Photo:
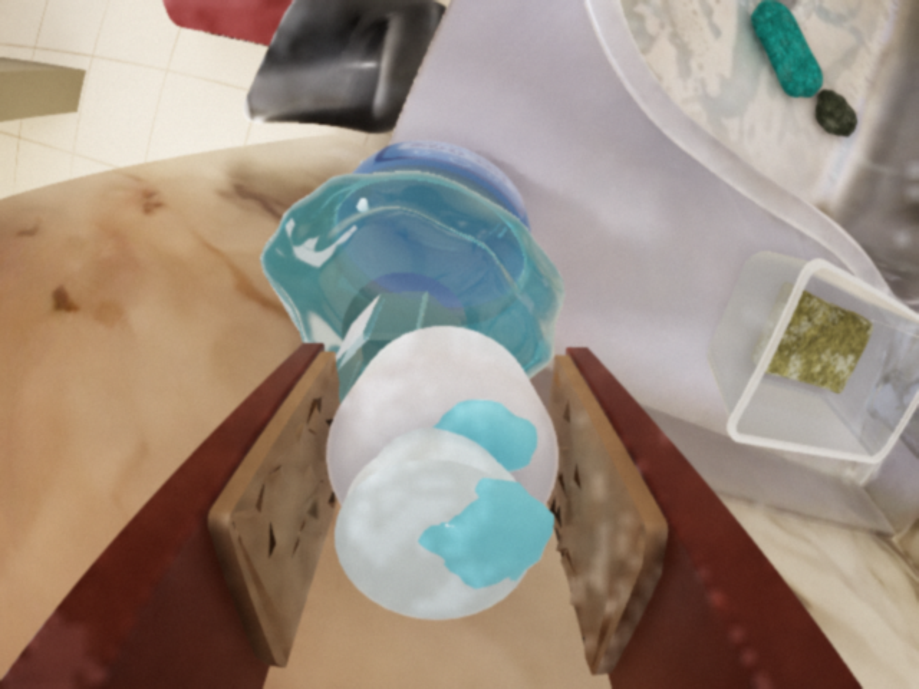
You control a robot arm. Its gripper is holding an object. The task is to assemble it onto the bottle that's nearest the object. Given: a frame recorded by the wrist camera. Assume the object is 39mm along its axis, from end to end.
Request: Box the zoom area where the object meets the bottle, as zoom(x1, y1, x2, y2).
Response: zoom(120, 139, 670, 689)
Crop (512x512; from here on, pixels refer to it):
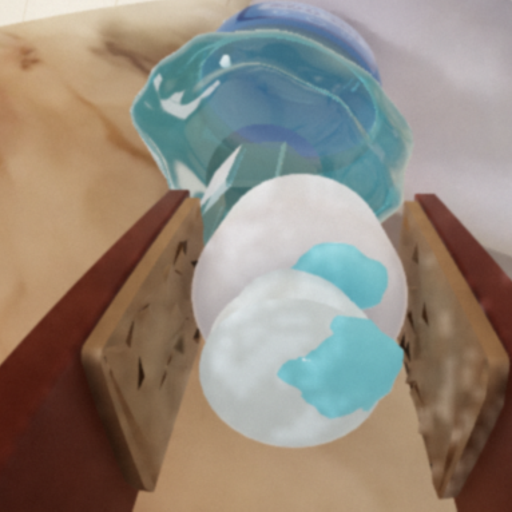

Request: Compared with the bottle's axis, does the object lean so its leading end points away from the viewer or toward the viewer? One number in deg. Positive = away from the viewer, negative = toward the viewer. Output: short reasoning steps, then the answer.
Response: If it were straight, the object would be seen about 35° from end-on
It's seen about 19° from end-on
Its rear end leans 35 - 19 = 16° toward the viewer, so its leading end points away from the viewer
Answer: 16
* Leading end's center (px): [301, 258]
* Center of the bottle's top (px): [256, 235]
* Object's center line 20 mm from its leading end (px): [299, 305]
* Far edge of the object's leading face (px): [289, 331]
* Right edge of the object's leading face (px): [384, 269]
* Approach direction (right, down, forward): [0.00, -0.45, 0.90]
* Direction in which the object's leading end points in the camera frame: [-0.02, -0.18, 0.98]
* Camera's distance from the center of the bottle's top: 8.6 cm
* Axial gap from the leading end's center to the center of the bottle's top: 7.0 mm
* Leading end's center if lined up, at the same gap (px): [252, 255]
